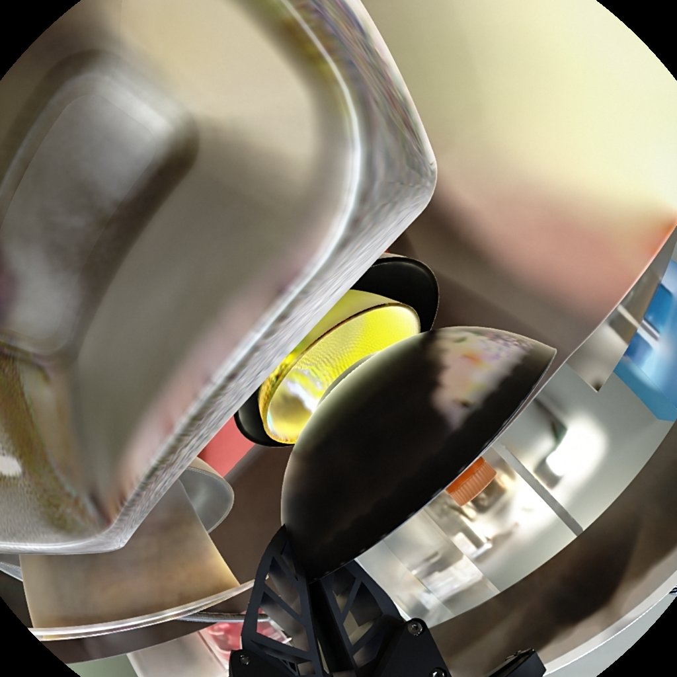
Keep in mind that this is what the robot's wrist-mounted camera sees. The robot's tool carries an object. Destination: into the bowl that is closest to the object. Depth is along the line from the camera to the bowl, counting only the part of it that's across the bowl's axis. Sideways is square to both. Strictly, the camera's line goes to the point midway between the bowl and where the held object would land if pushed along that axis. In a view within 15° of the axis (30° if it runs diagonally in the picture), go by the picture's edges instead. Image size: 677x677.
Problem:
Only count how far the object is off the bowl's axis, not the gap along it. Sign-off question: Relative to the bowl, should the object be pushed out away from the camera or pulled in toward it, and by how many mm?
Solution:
In toward the camera, 6 mm
